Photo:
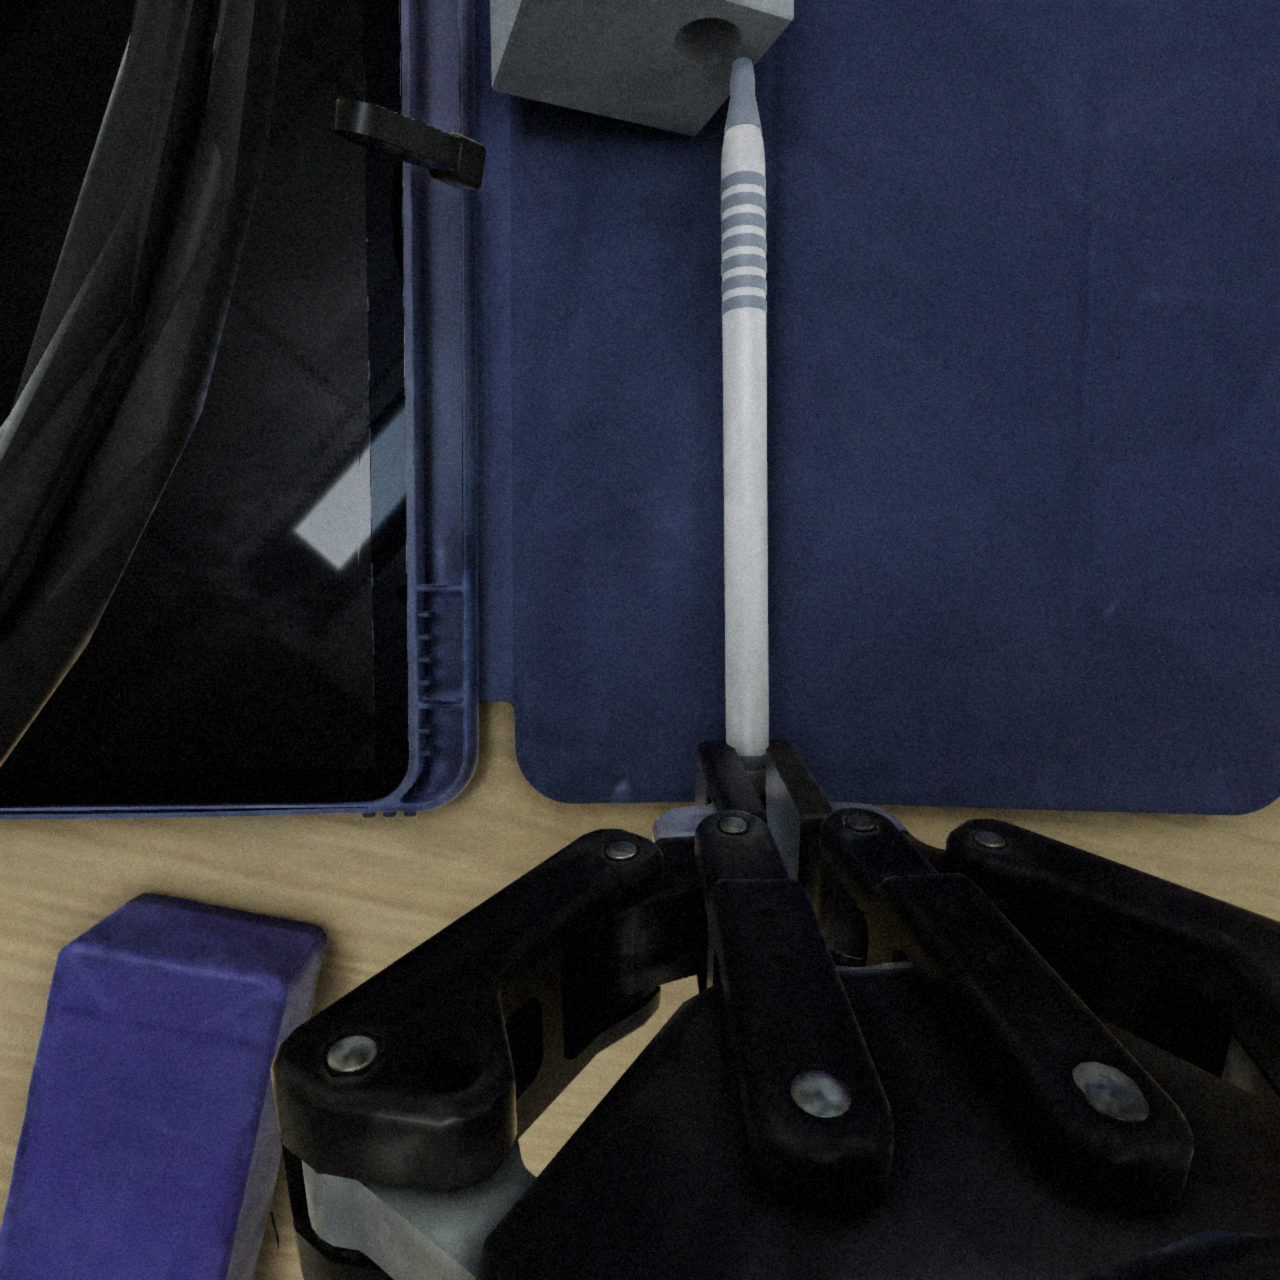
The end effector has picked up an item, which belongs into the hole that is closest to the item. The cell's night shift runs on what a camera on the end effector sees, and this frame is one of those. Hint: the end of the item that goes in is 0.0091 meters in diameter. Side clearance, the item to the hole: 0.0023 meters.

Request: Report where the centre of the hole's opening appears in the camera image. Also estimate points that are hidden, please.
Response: [707, 42]
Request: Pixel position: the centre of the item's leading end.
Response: [742, 60]
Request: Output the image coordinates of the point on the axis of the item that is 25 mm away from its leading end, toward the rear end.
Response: [743, 187]
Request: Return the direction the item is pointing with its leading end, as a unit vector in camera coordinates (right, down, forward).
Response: [-0.02, -1.00, -0.04]
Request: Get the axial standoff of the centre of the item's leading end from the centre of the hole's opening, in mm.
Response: 2.0
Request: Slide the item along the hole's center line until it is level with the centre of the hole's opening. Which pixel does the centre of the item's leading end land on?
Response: [742, 50]
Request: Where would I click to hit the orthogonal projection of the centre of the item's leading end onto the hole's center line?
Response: [707, 53]
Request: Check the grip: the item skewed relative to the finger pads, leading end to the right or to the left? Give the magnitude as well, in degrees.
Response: 0°
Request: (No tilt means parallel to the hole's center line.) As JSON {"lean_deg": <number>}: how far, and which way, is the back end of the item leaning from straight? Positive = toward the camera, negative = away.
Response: {"lean_deg": 2}
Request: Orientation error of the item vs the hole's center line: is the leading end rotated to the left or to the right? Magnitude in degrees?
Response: 1° left
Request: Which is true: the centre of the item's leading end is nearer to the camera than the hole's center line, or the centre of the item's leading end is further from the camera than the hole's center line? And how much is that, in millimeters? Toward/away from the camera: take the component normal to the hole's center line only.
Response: 3.0 mm further
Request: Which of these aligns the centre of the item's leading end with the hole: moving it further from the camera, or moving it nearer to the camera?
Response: nearer
